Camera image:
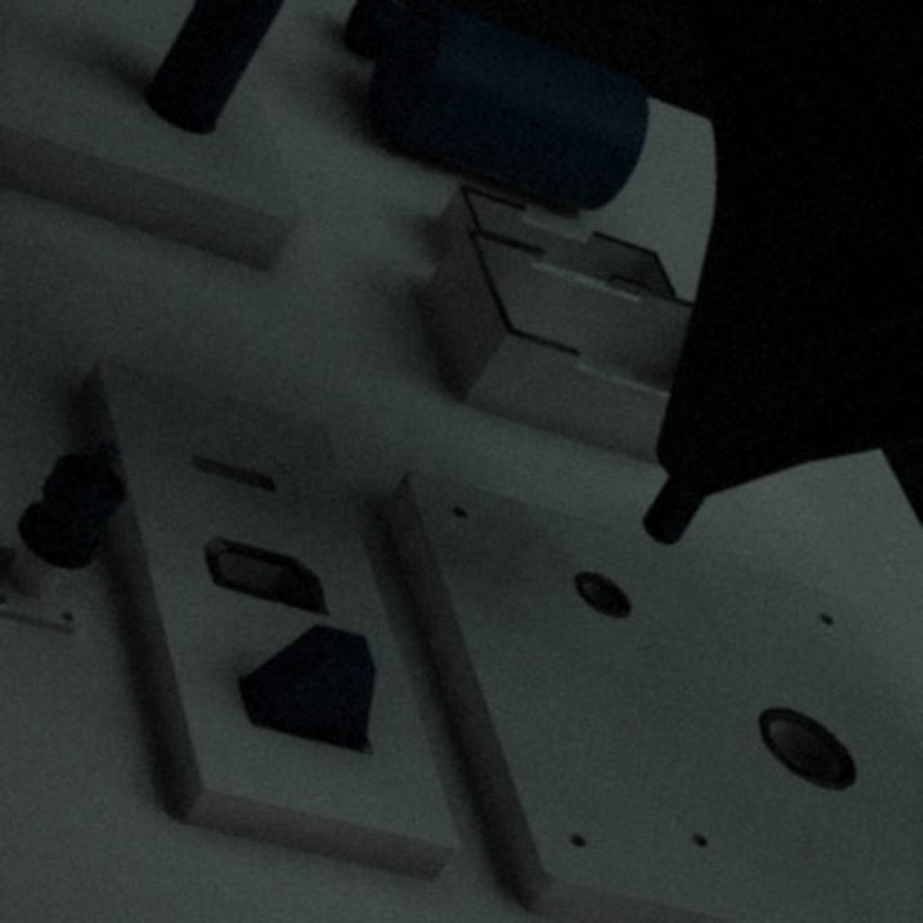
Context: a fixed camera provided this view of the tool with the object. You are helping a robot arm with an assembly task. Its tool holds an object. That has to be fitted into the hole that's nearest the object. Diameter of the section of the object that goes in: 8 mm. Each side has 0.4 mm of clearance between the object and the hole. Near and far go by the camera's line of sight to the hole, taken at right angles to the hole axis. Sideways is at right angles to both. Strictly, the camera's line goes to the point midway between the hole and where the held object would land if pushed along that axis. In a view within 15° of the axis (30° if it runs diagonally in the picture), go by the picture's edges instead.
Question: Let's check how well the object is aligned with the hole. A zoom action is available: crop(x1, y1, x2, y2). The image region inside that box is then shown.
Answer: crop(510, 450, 730, 670)
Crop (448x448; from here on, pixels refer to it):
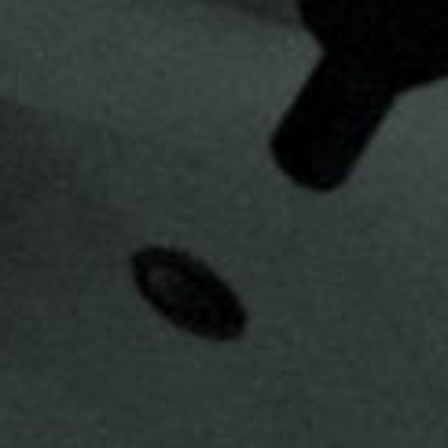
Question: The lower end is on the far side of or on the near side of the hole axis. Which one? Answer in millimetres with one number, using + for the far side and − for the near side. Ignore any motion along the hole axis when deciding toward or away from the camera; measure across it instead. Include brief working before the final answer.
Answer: Lower end at [306, 162], hole at [188, 292]
Gap along the axis ≈ 20.1 mm
Pushed straight in, it lands at [198, 316]
Its miss has a component of 14.0 px to the near side
Scale that way ≈ 4.97 px/mm
Offset = 14.0 / 4.97 = 2.8 mm
=> -2.8
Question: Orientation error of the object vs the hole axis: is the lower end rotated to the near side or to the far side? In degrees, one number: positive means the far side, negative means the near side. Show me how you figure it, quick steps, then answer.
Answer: Lower end at [306, 162]
10 mm back along its center line: [351, 89]
If it were straight, that would be at [360, 84]
The difference has a component of 8.3 px to the near side
At about 4.72 px/mm, that's 8.3 / 4.72 = 1.8 mm
Its top leans asin(1.8 / 10) = 10° that way, so its lower end points to the far side
=> 10
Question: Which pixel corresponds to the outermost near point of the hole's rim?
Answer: [175, 310]
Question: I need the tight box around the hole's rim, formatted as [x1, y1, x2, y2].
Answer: [148, 260, 228, 324]
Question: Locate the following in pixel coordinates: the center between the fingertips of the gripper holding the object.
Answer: [345, 12]
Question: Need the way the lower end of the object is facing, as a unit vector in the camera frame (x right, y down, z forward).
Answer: [-0.39, 0.69, 0.61]
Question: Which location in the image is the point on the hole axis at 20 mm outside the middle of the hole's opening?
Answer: [294, 139]
